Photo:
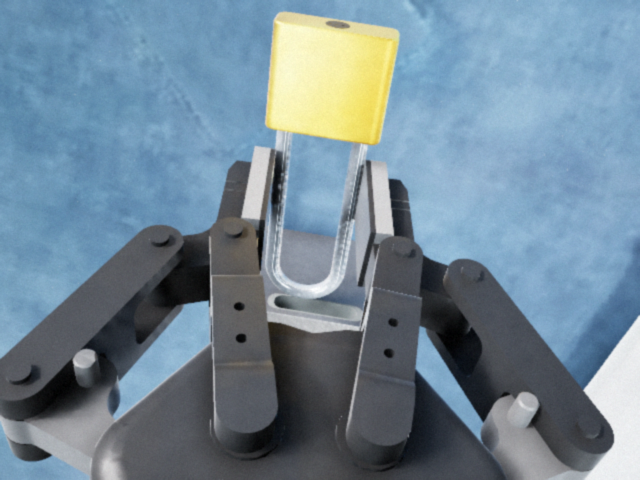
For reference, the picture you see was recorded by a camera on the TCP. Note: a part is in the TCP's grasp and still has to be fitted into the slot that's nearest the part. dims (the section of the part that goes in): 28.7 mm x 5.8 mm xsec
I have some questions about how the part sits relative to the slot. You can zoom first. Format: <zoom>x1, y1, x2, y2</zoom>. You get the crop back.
<zoom>70, 10, 440, 380</zoom>
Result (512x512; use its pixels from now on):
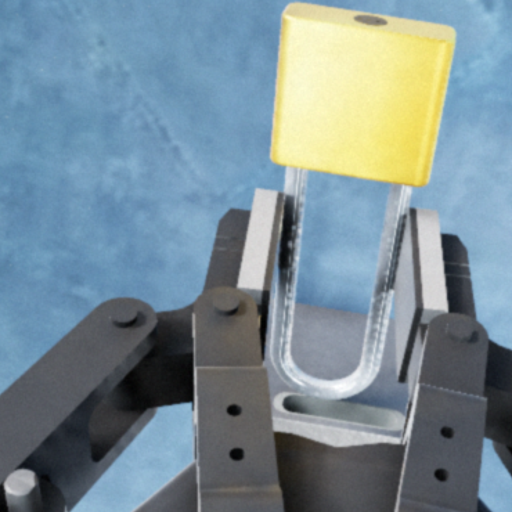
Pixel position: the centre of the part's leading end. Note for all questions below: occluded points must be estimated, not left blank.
(319, 396)
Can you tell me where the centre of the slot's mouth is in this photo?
(339, 410)
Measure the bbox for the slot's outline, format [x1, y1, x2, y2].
[282, 395, 396, 427]
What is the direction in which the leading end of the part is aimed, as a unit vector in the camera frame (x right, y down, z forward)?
[-0.12, 0.83, 0.55]
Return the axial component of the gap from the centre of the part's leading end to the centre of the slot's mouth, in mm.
2.1
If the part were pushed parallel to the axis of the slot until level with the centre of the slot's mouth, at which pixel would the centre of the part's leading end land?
(318, 402)
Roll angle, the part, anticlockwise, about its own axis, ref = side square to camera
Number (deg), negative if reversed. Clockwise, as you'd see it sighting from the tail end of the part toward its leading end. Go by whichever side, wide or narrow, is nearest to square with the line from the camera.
-3
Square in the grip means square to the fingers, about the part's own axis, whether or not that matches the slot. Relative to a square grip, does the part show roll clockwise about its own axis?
yes
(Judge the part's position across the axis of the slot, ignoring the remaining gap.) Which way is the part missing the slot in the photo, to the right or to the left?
It's missing it to the left.
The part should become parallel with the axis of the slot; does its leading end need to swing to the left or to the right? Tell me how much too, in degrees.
1° left
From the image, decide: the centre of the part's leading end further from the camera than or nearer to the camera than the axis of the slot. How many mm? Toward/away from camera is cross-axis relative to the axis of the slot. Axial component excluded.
1.8 mm further
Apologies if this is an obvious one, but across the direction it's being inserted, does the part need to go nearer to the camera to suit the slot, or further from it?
nearer
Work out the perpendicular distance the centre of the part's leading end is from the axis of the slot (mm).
6.1
